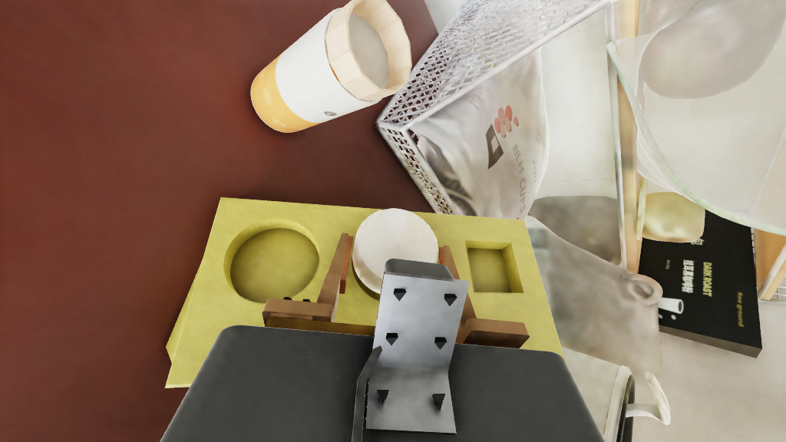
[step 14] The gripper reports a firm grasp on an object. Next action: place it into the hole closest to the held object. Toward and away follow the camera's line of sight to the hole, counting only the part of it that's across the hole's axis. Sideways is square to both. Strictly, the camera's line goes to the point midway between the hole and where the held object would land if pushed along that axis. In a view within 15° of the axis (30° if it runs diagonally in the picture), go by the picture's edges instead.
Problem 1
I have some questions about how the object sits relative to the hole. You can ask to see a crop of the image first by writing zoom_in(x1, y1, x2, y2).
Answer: zoom_in(310, 210, 470, 370)
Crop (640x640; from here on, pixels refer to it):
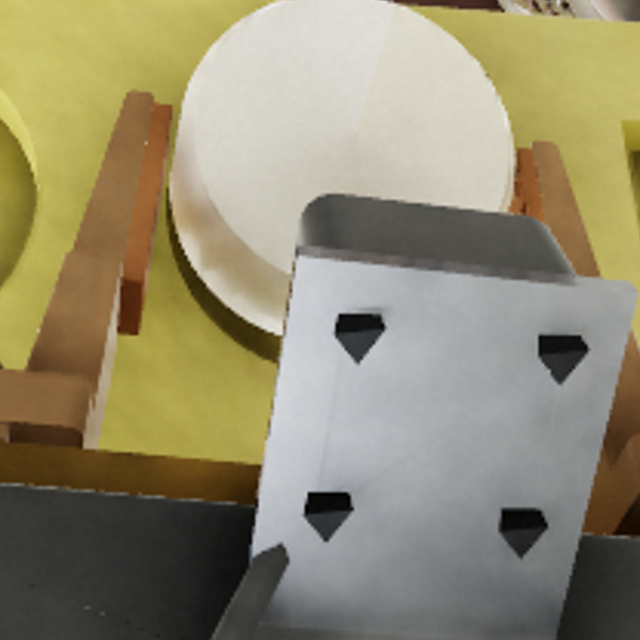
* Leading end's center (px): [326, 187]
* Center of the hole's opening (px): [330, 209]
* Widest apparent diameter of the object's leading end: 311 px
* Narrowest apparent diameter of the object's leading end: 287 px
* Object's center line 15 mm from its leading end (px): [344, 154]
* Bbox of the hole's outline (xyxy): [166, 62, 486, 376]
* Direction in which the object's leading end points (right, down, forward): [-0.19, 0.46, 0.87]
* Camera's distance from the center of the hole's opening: 19.5 cm
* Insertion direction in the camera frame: [-0.21, 0.46, 0.86]
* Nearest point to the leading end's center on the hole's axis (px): [341, 191]
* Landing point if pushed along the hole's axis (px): [315, 205]
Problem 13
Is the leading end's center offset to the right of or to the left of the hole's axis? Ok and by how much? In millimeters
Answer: 2.5 mm left
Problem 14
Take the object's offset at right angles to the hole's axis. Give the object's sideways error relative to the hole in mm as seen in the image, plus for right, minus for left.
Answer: -2.5 mm
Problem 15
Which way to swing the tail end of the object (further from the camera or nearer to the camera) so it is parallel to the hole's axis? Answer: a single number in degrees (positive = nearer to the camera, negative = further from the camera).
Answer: -1
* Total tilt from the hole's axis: 1 deg
